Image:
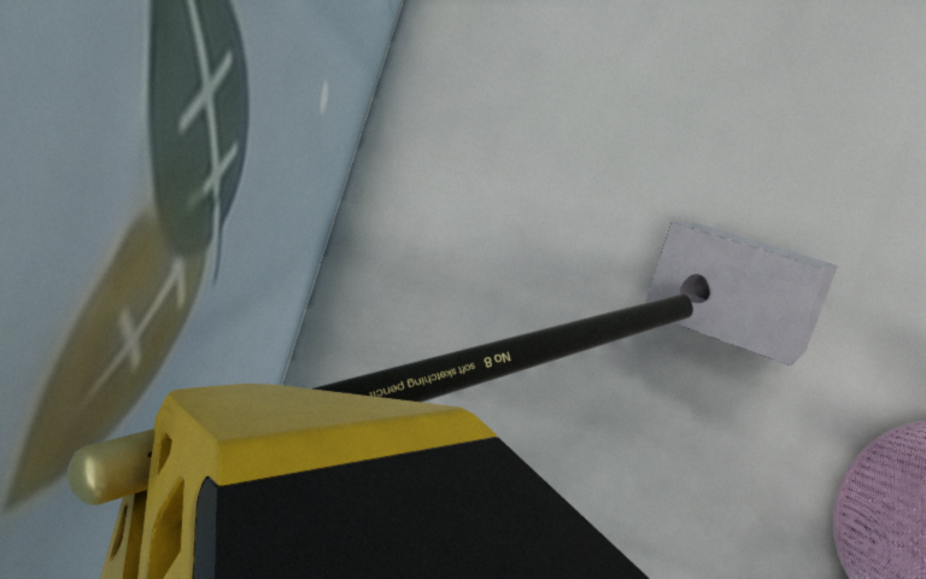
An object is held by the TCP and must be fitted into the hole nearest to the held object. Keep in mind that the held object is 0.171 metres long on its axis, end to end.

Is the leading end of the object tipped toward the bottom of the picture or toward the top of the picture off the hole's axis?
Up
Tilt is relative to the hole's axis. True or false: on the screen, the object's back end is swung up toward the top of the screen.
False
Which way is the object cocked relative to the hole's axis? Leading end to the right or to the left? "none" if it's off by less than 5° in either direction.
Right
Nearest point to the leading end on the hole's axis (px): (670, 294)
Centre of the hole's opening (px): (695, 289)
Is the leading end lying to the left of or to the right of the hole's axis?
Right
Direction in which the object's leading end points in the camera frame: [0.64, -0.11, 0.76]
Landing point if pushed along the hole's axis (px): (705, 300)
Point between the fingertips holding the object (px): (199, 409)
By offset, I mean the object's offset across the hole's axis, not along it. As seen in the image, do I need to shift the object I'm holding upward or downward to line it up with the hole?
upward
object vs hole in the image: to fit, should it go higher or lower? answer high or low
high
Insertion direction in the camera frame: [0.50, -0.05, 0.87]
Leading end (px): (681, 306)
